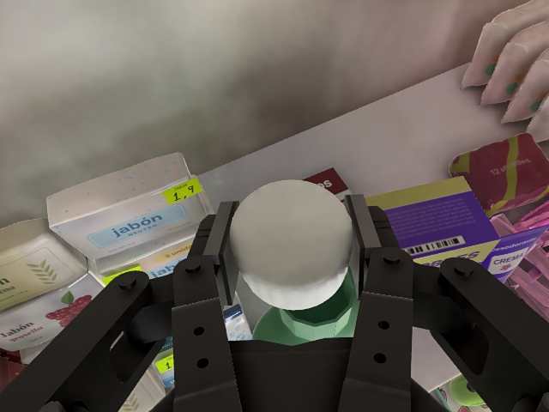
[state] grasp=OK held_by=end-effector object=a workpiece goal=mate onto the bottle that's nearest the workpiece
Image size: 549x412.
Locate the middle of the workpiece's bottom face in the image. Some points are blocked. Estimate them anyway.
(294, 259)

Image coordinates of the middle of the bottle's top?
(314, 285)

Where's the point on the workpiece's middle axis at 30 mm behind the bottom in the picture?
(291, 234)

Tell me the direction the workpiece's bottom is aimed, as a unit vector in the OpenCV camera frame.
[0.08, 0.41, 0.91]

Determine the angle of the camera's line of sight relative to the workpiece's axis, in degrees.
17°

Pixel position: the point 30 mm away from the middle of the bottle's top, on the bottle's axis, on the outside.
(315, 259)

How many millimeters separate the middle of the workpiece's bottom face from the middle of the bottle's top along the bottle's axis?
24.2 mm

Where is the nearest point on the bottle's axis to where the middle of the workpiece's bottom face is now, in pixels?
(315, 265)

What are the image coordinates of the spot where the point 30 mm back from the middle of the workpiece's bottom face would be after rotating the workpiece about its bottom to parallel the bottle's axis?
(290, 224)

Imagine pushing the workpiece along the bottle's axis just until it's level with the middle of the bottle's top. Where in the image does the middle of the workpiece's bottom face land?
(296, 280)

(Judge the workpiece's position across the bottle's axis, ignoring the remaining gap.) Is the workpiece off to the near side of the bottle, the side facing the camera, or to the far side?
far

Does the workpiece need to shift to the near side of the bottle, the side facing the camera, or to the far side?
near

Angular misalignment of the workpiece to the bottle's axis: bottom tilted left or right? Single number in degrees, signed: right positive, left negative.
0

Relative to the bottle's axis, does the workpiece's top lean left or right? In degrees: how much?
0°

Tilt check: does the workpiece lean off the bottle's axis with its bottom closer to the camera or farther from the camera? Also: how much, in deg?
Farther, 7°

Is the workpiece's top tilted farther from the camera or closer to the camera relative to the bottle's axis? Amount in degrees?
Closer, 7°
